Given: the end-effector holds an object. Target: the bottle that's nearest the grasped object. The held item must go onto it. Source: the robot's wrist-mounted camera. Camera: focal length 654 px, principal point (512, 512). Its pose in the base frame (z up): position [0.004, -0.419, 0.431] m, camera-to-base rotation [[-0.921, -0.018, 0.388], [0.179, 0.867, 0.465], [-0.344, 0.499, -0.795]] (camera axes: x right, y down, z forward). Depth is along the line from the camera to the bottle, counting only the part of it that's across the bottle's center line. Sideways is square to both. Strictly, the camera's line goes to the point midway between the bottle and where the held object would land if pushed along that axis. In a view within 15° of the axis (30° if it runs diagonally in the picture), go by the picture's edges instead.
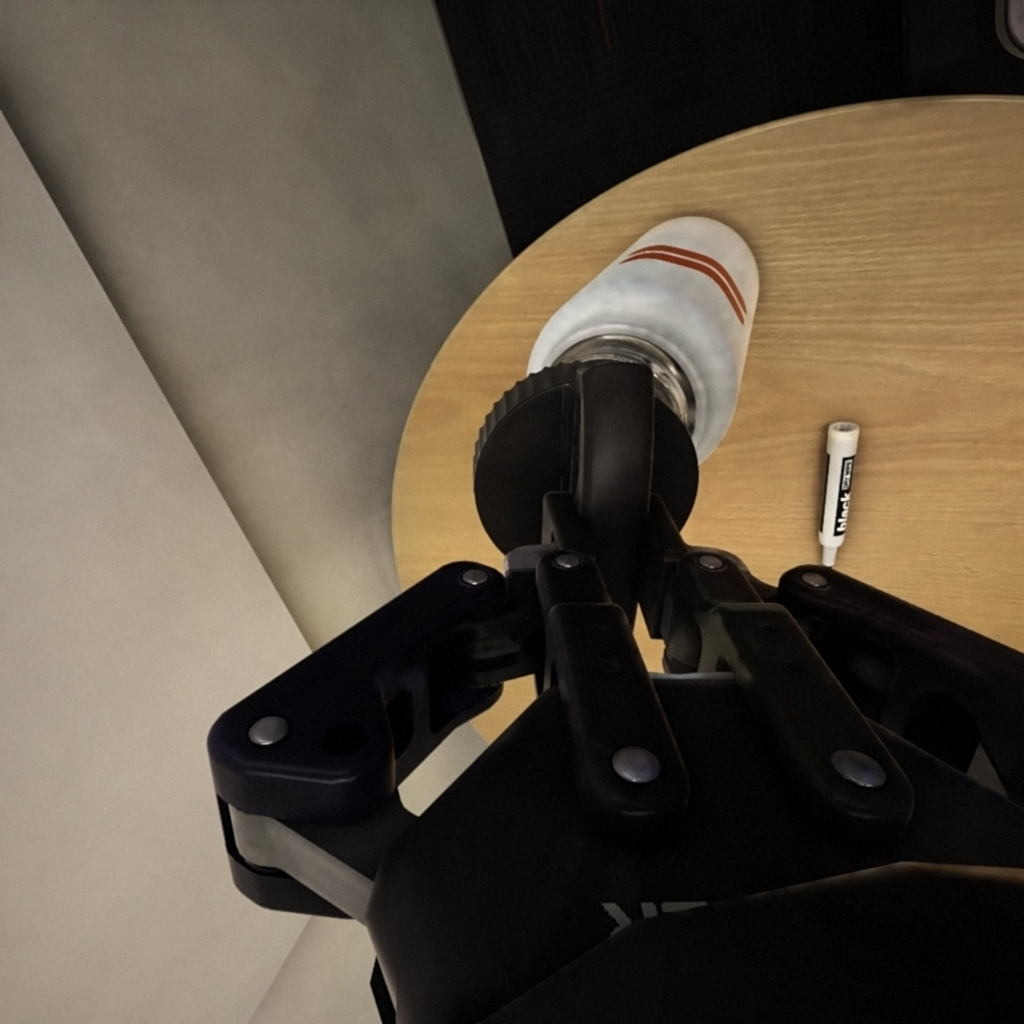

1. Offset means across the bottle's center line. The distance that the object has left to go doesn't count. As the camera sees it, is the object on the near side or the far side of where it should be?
the near side

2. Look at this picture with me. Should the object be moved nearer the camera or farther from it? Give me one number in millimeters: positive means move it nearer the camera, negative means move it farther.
-5.3 mm

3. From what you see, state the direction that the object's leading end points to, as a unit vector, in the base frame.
[0.38, 0.02, -0.92]

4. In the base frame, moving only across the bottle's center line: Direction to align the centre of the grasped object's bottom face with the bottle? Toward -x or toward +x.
+x

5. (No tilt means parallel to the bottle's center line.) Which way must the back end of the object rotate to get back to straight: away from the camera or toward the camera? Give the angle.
Away from the camera, 14°

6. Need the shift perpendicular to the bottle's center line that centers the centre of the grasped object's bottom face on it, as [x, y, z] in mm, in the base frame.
[1.4, 5.4, 0.0]

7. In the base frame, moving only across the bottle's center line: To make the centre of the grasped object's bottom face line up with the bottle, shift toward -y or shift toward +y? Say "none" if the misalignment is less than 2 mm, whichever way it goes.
+y

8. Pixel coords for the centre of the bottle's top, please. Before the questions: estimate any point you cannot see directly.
(606, 427)

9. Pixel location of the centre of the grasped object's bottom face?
(578, 463)

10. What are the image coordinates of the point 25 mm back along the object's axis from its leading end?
(588, 496)

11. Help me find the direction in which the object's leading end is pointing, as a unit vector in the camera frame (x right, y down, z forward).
[-0.03, -0.45, 0.89]

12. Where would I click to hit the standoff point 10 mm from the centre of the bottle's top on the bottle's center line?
(599, 438)

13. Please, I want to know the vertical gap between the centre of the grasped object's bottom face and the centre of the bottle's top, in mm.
42.6

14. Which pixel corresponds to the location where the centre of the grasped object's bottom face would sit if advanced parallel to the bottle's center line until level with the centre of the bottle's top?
(608, 414)

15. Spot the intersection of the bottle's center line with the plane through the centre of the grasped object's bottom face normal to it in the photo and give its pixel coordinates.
(576, 478)
